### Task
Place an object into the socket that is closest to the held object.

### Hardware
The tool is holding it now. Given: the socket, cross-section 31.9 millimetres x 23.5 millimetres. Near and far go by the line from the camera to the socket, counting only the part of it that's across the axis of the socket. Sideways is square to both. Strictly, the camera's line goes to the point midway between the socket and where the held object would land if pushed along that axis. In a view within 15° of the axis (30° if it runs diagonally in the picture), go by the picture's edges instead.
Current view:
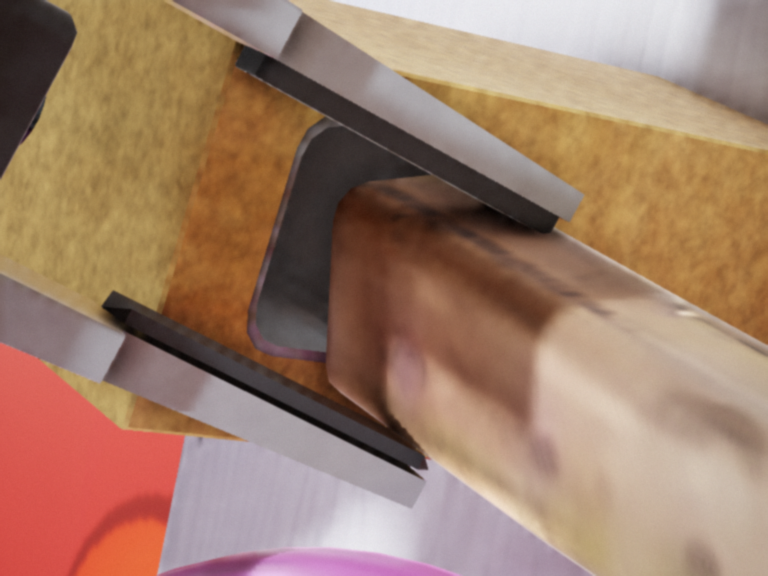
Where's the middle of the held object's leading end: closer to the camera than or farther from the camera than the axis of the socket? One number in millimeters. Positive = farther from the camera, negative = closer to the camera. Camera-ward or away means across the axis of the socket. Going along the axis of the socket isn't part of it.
+10
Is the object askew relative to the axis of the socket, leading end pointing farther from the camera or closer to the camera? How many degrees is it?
3° farther
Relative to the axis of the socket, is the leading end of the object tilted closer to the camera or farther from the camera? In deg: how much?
3° farther
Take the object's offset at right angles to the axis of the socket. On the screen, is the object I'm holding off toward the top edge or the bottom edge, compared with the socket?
bottom
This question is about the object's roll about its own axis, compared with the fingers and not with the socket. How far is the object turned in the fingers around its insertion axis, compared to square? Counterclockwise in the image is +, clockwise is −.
30°
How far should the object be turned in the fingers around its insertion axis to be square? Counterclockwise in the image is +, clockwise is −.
-30°
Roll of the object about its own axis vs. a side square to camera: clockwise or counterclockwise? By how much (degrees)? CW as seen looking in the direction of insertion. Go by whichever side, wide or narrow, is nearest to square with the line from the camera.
34° counterclockwise
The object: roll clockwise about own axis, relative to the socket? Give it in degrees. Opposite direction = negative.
-15
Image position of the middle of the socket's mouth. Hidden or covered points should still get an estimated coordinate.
[348, 243]
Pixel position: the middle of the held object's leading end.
[395, 280]
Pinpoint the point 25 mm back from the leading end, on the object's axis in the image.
[490, 339]
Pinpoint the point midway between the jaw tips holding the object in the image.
[475, 337]
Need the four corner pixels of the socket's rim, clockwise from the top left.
[312, 119], [450, 146], [382, 359], [245, 342]
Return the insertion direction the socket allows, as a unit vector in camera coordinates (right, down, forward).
[-0.53, -0.34, 0.78]
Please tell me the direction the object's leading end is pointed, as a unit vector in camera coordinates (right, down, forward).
[-0.49, -0.31, 0.81]
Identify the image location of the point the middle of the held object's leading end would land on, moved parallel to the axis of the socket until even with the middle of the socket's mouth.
[391, 277]
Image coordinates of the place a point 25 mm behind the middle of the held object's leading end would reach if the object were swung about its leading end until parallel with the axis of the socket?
[497, 344]
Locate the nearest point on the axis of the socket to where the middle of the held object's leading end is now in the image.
[353, 246]
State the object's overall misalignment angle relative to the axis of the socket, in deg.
3
